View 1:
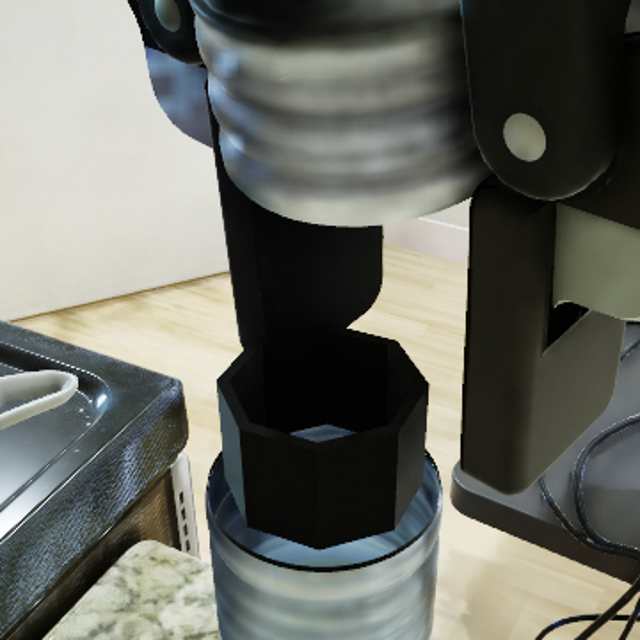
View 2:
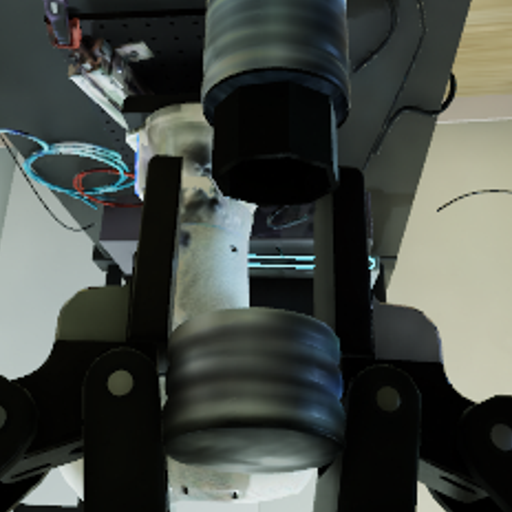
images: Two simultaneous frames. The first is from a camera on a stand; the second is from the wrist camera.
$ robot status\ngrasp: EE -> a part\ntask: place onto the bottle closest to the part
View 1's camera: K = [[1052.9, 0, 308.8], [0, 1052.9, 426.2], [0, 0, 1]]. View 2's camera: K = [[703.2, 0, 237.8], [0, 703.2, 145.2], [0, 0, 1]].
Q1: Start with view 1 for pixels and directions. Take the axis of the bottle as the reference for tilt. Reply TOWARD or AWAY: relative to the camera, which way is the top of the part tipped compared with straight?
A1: TOWARD

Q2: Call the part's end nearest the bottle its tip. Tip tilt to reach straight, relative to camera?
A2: 7° toward the camera.

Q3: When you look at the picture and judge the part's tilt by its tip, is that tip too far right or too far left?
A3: The tip is too far right.

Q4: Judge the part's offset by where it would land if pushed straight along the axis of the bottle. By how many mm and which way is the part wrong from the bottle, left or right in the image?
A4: 5.2 mm right

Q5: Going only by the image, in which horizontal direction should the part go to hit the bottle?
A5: Leftward

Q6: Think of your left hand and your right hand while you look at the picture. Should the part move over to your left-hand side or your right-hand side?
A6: It should move over to the left-hand side.

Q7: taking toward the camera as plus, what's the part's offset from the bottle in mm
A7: -1.2 mm

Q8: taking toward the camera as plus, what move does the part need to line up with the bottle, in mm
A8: +1.2 mm
